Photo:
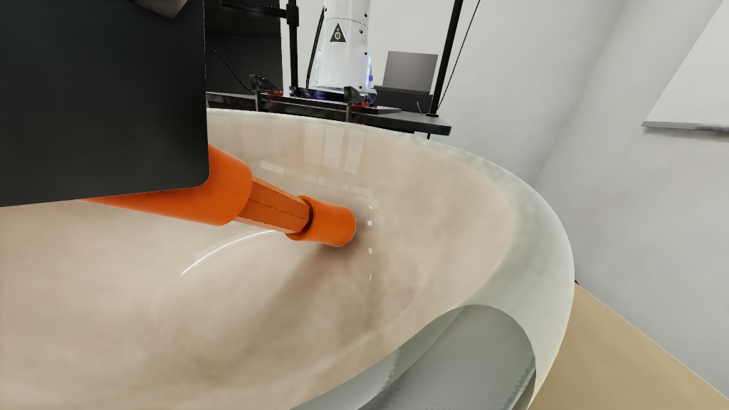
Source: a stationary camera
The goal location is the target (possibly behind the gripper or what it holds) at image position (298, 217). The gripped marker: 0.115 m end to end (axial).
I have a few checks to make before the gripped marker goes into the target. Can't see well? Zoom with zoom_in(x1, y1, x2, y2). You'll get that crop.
zoom_in(160, 110, 360, 310)
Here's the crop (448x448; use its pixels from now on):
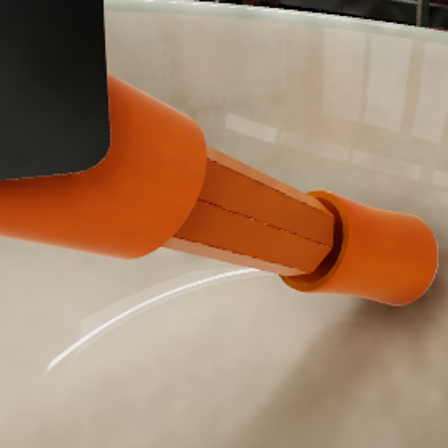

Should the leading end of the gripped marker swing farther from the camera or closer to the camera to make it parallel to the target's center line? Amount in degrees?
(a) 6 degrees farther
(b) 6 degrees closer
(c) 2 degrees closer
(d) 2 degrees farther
b

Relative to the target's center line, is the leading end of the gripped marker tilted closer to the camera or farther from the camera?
farther

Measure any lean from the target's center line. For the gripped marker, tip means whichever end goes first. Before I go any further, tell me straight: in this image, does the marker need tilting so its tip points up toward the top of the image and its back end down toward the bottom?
Yes

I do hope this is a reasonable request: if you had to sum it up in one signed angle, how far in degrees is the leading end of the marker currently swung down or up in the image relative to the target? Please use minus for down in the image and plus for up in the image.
-5°

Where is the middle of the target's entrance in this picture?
x=309, y=240

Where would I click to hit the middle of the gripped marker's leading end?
x=301, y=237

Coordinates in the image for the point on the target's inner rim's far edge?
x=279, y=233

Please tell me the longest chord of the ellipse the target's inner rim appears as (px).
89

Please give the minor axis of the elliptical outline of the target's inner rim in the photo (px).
63

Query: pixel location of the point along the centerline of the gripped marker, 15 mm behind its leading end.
x=229, y=211

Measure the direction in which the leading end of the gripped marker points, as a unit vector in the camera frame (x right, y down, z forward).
[0.36, 0.28, 0.89]

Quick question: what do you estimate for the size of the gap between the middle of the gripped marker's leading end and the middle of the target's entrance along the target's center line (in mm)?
1.8

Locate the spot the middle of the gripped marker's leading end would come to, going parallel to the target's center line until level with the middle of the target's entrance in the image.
x=309, y=238
